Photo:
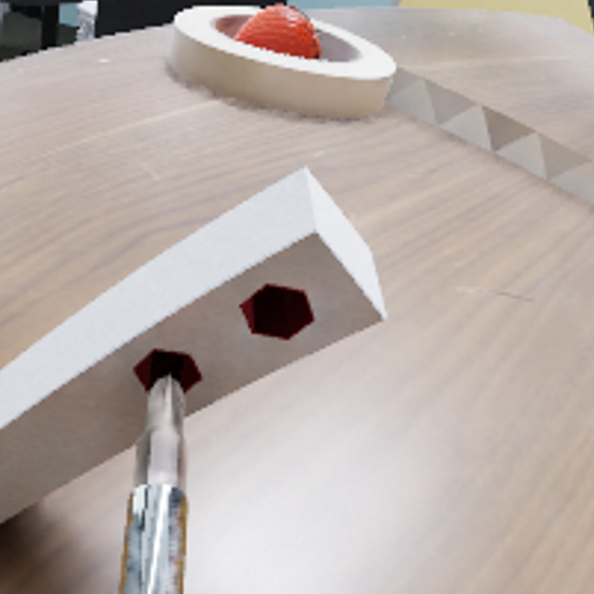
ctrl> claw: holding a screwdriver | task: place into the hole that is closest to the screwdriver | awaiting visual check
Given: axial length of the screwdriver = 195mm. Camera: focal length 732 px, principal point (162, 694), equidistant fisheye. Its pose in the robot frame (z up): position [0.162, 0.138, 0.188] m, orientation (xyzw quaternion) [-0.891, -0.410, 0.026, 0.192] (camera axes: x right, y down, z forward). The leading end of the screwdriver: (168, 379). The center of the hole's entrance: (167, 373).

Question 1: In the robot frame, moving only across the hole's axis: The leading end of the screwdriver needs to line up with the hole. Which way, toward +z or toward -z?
-z
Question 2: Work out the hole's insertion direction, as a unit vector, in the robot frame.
[-0.71, 0.71, 0.00]
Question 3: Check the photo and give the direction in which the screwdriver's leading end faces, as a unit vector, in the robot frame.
[-0.71, 0.71, 0.00]
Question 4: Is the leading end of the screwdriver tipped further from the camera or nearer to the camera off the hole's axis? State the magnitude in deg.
0°
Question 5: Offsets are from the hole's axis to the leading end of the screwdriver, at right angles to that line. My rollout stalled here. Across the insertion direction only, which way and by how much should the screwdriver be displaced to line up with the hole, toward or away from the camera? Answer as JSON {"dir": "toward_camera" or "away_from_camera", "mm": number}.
{"dir": "away_from_camera", "mm": 2.1}
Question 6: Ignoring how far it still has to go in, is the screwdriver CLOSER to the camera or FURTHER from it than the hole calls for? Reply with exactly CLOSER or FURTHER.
CLOSER
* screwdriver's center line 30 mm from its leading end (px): (156, 533)
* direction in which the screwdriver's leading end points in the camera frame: [0.06, -0.93, 0.37]
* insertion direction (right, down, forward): [0.06, -0.93, 0.37]
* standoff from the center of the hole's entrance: 3.7 mm
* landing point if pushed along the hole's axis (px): (169, 364)
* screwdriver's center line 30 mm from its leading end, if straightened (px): (156, 533)
